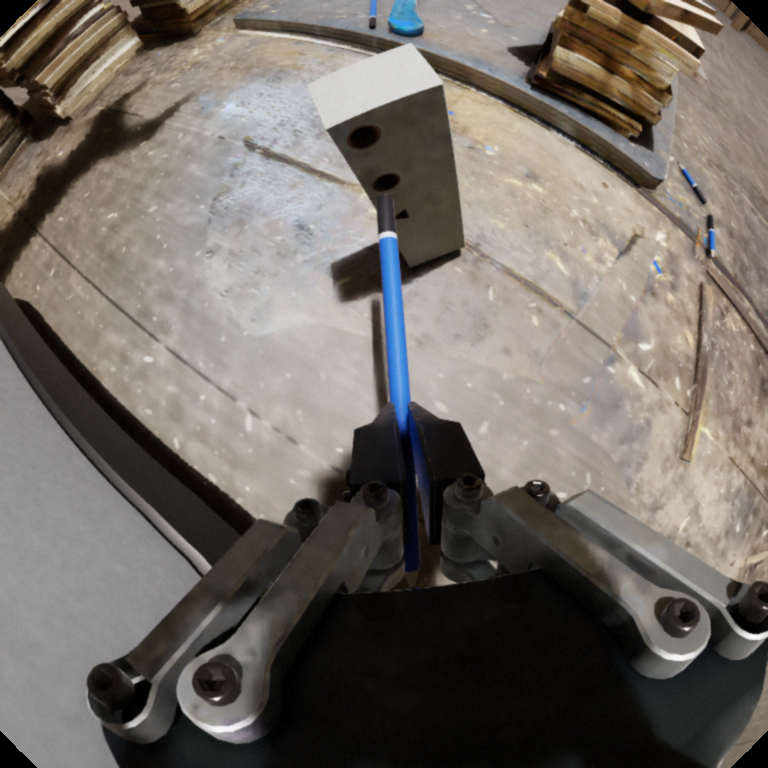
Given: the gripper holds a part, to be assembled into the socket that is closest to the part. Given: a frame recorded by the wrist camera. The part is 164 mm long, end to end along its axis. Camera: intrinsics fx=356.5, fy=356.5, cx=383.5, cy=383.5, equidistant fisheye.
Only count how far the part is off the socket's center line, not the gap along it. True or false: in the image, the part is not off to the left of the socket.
False
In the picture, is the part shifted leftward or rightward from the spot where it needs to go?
It's shifted leftward.
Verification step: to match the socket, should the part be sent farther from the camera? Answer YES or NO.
NO
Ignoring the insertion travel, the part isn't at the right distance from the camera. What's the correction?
Bring it closer to the camera.
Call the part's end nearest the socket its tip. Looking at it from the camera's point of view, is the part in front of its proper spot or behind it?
behind
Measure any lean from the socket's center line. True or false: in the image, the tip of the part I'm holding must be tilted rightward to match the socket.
False
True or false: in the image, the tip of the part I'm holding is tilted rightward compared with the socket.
True
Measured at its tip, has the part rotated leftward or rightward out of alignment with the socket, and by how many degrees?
Rightward, 14°
